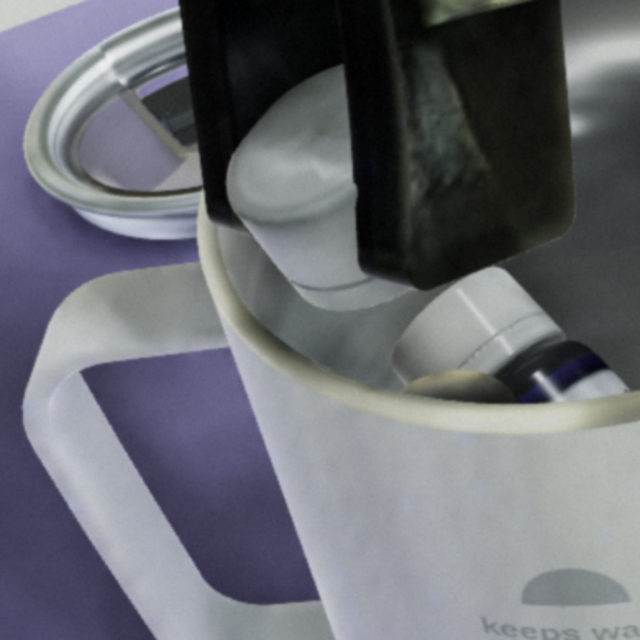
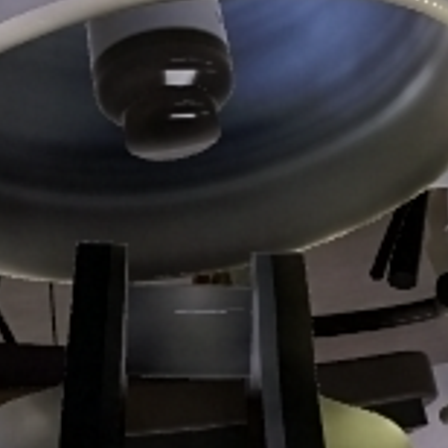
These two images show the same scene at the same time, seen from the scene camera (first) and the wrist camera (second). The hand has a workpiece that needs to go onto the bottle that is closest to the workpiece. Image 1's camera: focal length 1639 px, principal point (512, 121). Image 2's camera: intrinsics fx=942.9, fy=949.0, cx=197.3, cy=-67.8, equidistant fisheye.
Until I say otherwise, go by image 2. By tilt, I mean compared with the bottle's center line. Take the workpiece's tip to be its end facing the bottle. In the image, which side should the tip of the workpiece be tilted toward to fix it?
Left
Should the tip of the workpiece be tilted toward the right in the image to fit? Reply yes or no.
no
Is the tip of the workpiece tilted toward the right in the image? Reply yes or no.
yes
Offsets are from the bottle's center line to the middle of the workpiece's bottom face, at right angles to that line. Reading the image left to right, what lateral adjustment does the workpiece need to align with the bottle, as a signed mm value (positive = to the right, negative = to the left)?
+1.5 mm
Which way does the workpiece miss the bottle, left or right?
left
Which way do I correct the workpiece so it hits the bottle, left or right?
right
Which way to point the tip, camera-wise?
Away from the camera.
